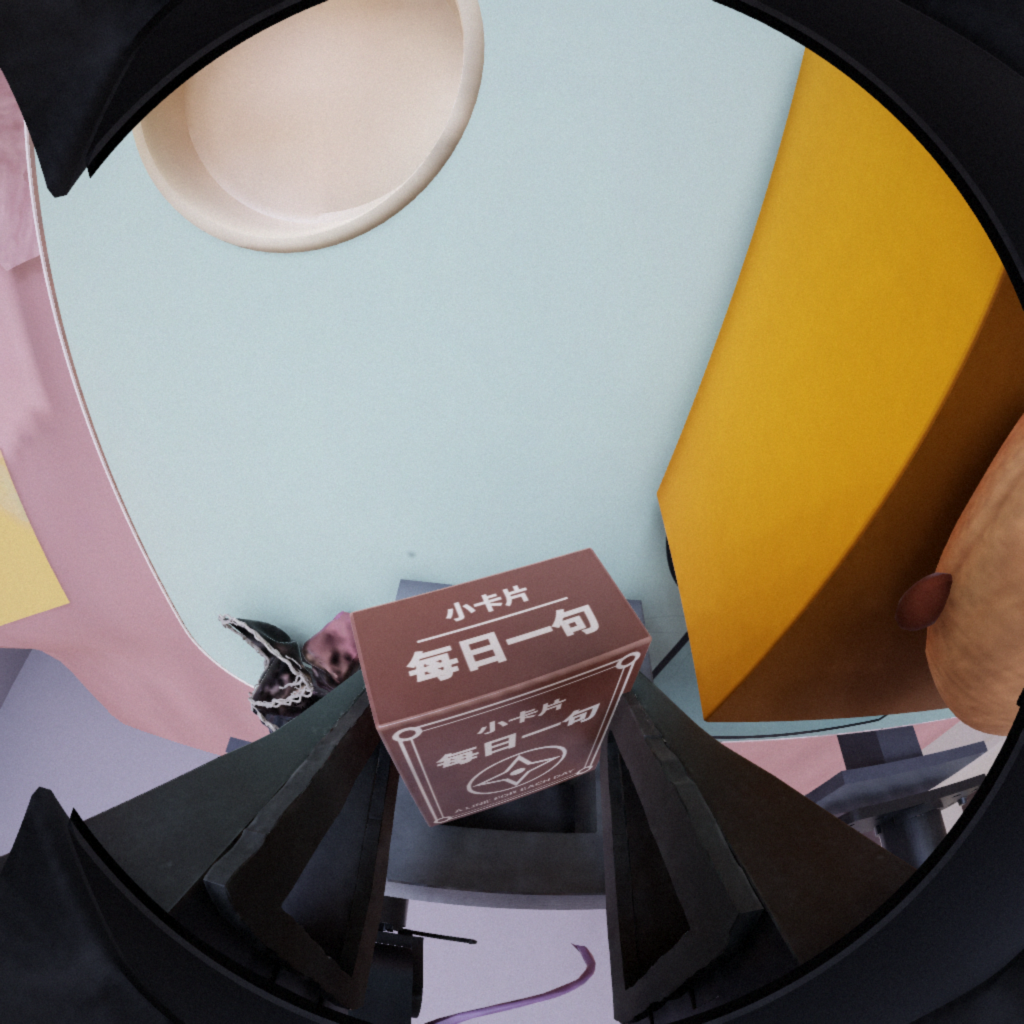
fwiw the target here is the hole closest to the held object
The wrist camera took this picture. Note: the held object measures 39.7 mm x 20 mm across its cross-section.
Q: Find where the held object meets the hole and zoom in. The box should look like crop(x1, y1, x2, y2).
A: crop(320, 470, 750, 900)
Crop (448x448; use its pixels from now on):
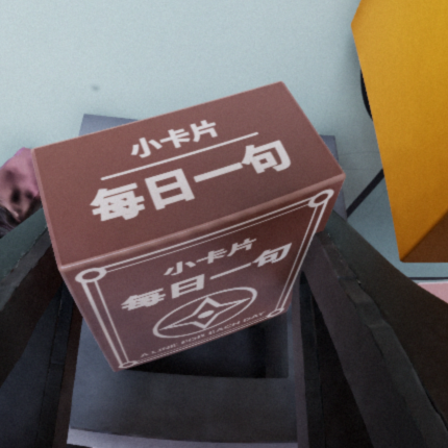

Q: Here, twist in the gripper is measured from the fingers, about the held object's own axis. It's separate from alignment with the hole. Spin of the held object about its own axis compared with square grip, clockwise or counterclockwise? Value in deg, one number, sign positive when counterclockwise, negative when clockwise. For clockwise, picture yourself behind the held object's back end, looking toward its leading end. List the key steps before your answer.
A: Across its leading end, its midline runs from (99, 331) to (268, 275)
Square in the fingers, that would run from (97, 298) to (277, 306)
So it's rolled about 23° counterclockwise
Answer: 23

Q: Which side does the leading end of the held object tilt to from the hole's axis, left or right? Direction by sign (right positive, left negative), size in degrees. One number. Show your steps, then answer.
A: Leading end at (186, 304)
50 mm back along its center line: (185, 183)
If it were straight, that would be at (210, 180)
The difference has a component of 23.3 px left
At about 7.04 px/mm, that's 23.3 / 7.04 = 3.3 mm
Its back end leans asin(3.3 / 50) = 4° that way, so its leading end points right
Answer: 4

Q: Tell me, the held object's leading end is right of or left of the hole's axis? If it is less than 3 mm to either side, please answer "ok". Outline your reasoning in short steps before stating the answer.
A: Leading end at (186, 304), hole at (202, 332)
Gap along the axis ≈ 19.3 mm
Pushed straight in, it lands at (181, 331)
Its miss has a component of 20.6 px left
Scale that way ≈ 4.01 px/mm
Offset = 20.6 / 4.01 = 5.1 mm
Answer: Left

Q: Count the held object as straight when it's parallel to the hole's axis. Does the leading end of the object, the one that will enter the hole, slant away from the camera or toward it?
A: away

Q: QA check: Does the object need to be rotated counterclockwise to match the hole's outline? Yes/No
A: No

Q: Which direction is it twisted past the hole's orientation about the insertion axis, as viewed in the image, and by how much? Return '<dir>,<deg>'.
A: counterclockwise,24

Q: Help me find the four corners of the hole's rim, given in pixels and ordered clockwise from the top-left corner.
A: (121, 282), (285, 294), (288, 378), (110, 367)

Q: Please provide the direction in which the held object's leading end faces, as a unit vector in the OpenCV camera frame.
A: [-0.02, 0.74, 0.67]

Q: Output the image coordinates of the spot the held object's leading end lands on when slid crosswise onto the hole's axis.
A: (210, 306)
